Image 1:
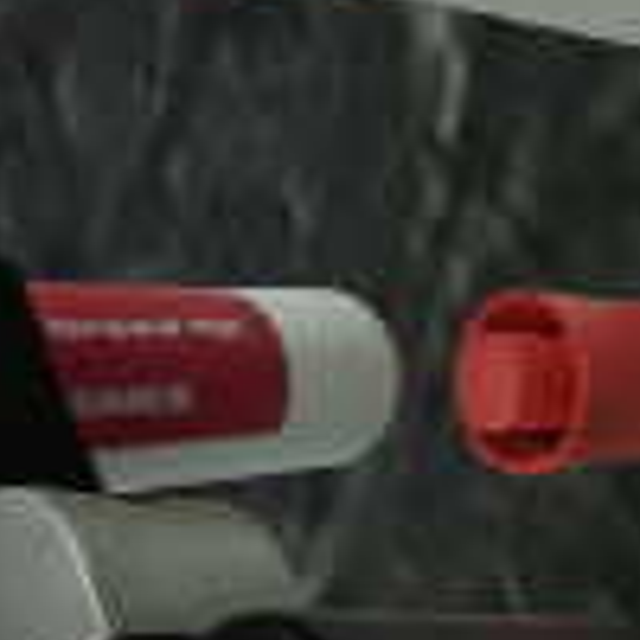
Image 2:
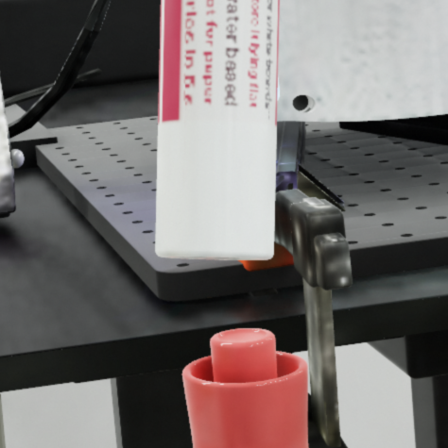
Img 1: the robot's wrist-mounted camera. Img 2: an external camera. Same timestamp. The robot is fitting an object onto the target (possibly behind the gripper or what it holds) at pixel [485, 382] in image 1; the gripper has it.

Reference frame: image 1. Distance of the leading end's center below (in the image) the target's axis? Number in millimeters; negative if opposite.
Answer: -0.8
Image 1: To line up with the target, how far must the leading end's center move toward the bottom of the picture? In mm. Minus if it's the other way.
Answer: 0.8
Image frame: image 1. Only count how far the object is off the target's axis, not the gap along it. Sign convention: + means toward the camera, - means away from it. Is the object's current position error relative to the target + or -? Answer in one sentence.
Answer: The error is -.
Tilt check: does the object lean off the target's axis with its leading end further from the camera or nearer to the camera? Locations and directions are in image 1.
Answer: Further
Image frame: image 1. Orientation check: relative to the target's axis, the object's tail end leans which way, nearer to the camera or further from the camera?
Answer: Nearer
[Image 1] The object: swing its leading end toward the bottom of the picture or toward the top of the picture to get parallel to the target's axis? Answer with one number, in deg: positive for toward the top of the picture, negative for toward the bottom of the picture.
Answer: -1
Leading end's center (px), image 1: x=329, y=377
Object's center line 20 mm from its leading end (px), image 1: x=205, y=383
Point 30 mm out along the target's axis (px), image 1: x=254, y=386
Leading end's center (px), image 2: x=214, y=258
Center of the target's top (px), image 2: x=242, y=335
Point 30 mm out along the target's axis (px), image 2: x=227, y=136
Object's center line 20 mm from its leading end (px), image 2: x=217, y=119
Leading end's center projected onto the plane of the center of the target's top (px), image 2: x=221, y=351
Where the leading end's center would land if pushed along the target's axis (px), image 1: x=427, y=375
